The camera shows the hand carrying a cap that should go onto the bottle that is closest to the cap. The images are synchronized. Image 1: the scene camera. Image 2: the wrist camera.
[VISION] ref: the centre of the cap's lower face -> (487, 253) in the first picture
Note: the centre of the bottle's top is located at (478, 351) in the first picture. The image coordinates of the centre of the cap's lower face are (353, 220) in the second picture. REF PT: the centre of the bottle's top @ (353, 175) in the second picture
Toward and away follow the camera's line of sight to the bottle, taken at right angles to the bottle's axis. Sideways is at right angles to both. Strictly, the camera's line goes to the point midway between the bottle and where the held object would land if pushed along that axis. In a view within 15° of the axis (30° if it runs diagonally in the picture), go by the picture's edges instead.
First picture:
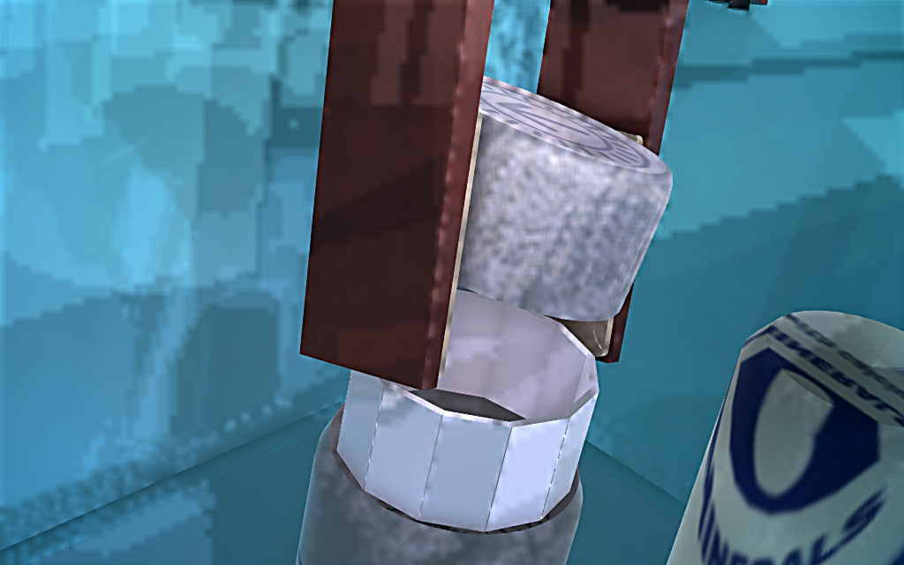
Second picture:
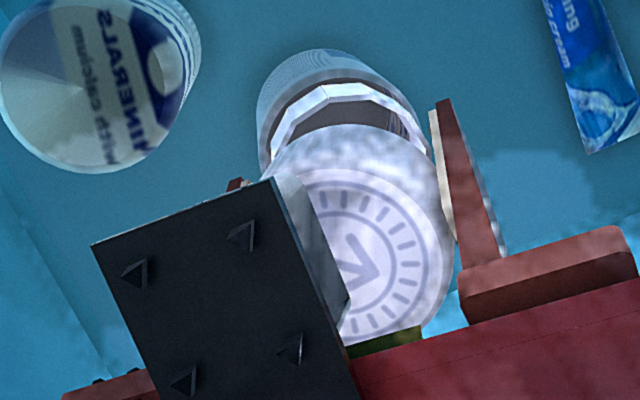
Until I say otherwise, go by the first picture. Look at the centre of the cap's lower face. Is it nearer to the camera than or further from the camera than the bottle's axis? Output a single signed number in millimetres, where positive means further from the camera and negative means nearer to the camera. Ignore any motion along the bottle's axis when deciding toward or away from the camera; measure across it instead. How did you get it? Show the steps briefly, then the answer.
The first picture: leading end at (487, 253), bottle at (478, 351)
The second picture: leading end at (353, 220), bottle at (353, 175)
Let g be the gap along the axis, d the offset away from the first picture's camera, and s the offset to the right in the first picture
s ≈ -2.3 mm
In the first picture it looks 15.9 mm out along the axis: 0.86 g + 0.51 d = 15.9
In the second picture it looks -5.0 mm across the axis (right is positive): -0.87 d - 0.49 s = -5.0
Solving: g = 14.3 mm, d = 7.0 mm
=> 7.0
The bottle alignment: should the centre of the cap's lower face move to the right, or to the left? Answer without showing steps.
right
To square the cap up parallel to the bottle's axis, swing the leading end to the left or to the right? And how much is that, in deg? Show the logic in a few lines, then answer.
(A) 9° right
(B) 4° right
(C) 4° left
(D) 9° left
Leading end at (487, 253)
20 mm back along its center line: (534, 140)
If it were straight, that would be at (512, 141)
The difference has a component of 20.9 px to the right
At about 6.39 px/mm, that's 20.9 / 6.39 = 3.3 mm
Its rear end leans asin(3.3 / 20) = 9° that way, so its leading end points to the left
=> A
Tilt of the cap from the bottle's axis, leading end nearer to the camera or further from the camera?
nearer
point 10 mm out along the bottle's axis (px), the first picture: (490, 299)
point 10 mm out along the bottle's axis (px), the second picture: (359, 185)
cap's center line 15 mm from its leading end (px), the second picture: (344, 247)
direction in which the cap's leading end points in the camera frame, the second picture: [0.16, -0.36, 0.92]
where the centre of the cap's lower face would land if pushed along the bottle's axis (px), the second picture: (345, 202)
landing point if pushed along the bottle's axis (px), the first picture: (469, 327)
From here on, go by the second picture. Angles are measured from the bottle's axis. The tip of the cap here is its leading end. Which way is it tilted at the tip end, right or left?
right
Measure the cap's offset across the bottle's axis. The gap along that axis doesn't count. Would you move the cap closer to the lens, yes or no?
Yes
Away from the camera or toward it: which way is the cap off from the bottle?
away
